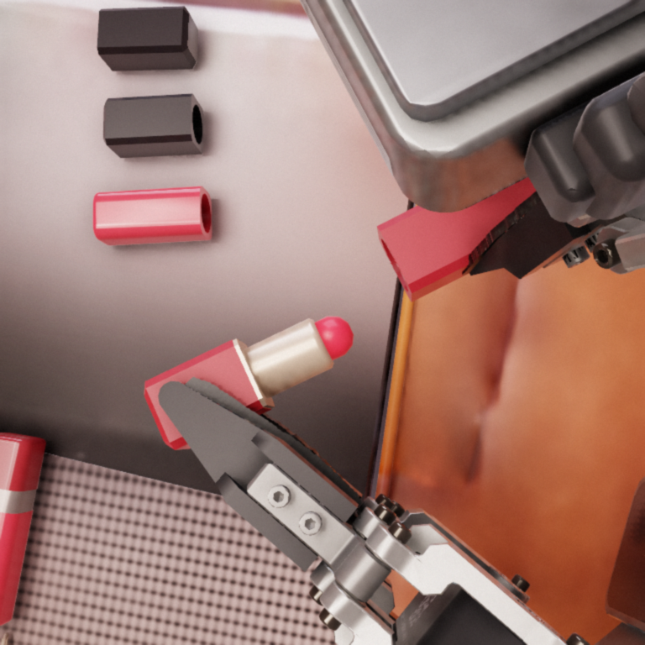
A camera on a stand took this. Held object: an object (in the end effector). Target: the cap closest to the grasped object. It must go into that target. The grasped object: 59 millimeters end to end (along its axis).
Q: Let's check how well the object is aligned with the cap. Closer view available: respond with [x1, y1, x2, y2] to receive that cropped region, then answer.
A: [180, 120, 500, 440]
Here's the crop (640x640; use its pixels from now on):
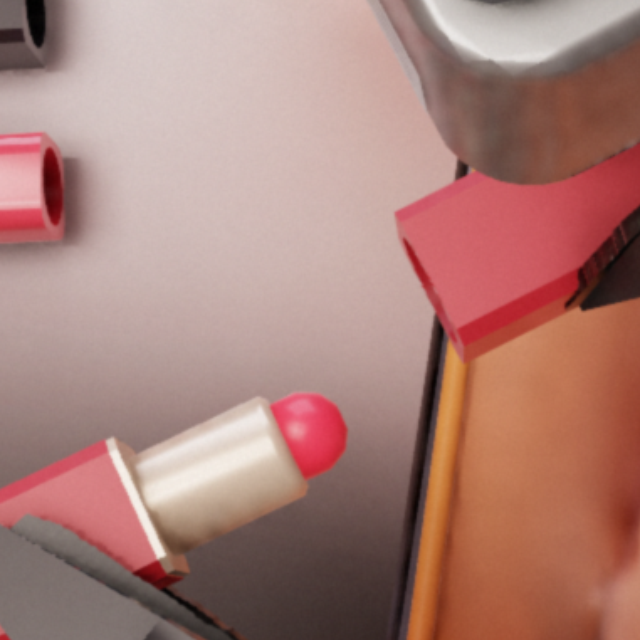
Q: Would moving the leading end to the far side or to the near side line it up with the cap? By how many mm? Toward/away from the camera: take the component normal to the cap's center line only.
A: Can't tell exactly from this view: probably between 8.0 mm to the near side and 5.0 mm to the far side. A closer look or another angle would help.
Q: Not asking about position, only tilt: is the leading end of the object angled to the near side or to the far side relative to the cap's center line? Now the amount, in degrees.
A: 2° to the far side
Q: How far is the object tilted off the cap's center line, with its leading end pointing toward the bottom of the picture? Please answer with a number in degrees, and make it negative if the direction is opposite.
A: 1
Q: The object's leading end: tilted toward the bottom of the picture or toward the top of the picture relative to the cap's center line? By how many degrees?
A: 1° down
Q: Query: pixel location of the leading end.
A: (341, 416)
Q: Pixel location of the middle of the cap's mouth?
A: (429, 290)
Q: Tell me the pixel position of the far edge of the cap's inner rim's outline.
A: (426, 293)
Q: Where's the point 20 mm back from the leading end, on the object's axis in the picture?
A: (213, 478)
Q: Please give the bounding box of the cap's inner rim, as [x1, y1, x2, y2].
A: [403, 237, 456, 343]
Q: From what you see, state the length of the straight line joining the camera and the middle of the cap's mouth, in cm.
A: 22.7 cm
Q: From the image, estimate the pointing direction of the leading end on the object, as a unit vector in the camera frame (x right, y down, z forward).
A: [0.90, -0.43, -0.01]
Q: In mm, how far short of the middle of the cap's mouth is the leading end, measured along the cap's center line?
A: 18.8 mm
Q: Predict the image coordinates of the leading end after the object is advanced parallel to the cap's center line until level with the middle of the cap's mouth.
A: (461, 356)
